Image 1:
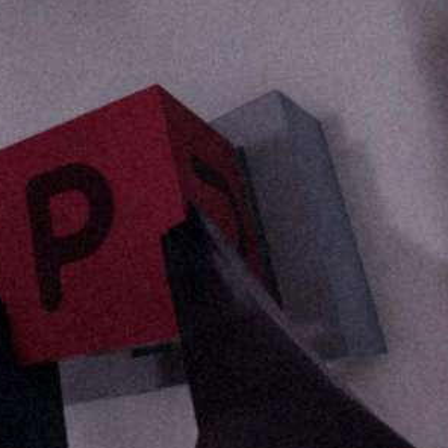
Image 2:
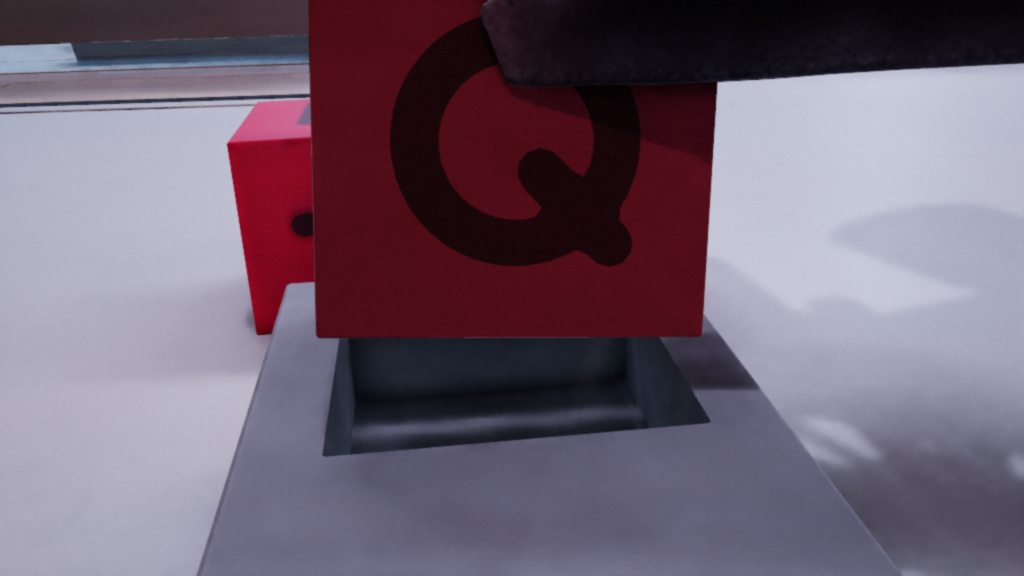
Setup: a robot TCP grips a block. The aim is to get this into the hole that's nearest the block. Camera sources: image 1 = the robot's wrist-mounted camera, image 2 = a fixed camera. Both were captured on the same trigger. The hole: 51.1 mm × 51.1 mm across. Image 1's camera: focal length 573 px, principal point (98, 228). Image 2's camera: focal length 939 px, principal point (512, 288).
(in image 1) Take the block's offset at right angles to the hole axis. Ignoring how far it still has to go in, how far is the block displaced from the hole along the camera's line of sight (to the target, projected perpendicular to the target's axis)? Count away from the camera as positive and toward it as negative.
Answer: -1 mm
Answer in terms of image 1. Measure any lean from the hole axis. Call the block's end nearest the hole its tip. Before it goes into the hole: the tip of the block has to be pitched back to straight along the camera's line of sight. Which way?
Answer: Toward the lens
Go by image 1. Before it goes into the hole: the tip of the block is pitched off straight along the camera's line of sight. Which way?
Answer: Away from the lens
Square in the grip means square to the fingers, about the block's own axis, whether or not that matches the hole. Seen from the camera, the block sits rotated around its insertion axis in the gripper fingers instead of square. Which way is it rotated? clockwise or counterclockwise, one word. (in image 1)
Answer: clockwise
